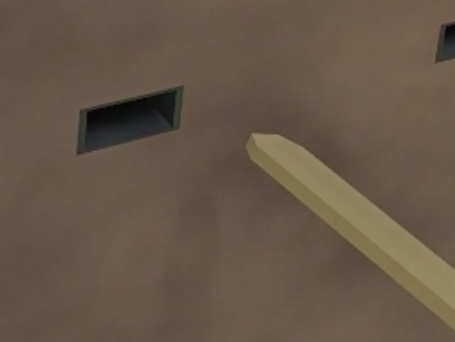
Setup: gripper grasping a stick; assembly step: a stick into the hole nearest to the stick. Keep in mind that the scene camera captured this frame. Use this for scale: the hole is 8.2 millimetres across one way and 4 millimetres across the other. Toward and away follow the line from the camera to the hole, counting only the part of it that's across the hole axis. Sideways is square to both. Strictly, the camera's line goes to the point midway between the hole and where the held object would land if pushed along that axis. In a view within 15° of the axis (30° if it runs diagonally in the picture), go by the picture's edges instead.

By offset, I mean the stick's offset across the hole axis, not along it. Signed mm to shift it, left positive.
6.8 mm
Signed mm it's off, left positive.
-6.8 mm
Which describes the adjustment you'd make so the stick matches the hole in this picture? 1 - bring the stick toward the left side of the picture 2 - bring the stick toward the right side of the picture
1
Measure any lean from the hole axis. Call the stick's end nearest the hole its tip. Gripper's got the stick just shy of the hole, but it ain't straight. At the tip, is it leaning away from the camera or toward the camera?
Toward
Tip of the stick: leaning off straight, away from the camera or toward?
Toward
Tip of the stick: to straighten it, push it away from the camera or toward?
Away
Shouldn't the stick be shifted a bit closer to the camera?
Yes
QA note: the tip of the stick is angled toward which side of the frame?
Left
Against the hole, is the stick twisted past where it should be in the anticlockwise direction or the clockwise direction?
clockwise
